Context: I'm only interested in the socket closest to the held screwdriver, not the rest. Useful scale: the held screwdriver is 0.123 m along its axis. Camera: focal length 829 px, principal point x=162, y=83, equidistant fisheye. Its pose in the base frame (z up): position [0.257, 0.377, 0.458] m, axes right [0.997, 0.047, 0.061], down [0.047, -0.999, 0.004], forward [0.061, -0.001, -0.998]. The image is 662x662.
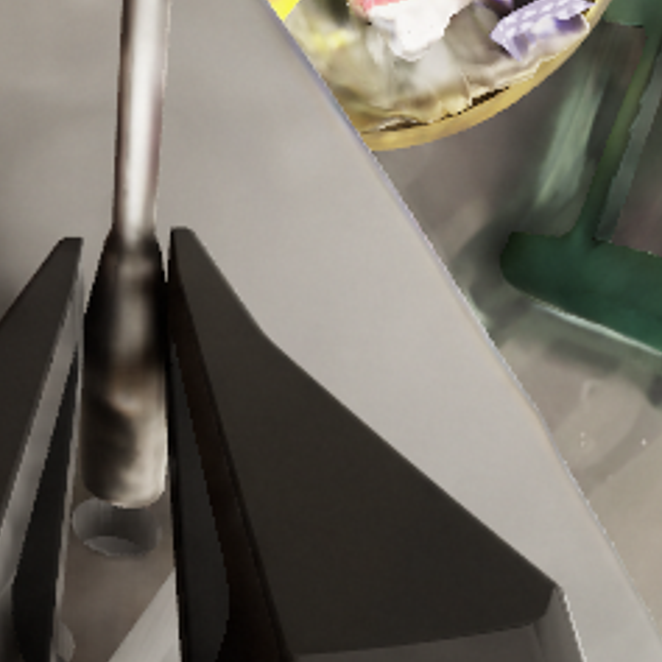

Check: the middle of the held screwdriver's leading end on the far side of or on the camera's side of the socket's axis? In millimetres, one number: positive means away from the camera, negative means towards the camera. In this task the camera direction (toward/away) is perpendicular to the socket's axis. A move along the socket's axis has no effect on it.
4.9
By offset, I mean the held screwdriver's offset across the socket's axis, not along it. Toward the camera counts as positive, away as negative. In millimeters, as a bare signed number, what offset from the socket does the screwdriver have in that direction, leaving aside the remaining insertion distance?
-4.9
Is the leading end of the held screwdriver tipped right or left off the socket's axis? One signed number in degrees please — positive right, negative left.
0
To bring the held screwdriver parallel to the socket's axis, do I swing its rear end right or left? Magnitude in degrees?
0 degrees
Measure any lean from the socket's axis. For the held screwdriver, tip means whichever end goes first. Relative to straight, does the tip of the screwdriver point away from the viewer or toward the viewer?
away
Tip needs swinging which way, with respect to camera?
Toward the camera.
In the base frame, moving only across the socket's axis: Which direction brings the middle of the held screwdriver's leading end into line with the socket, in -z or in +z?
+z
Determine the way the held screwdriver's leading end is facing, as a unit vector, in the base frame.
[0.00, -0.93, -0.36]
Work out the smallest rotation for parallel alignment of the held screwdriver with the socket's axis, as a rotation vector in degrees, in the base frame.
[-3, 0, 0]
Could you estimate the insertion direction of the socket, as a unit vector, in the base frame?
[0.00, -0.95, -0.31]
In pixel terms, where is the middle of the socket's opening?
x=116, y=525
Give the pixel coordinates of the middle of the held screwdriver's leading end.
x=120, y=479
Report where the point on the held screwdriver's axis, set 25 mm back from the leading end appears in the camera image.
x=126, y=369
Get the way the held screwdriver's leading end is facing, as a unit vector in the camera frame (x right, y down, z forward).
[-0.07, 0.93, 0.36]
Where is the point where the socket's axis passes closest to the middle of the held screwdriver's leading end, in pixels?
x=117, y=499
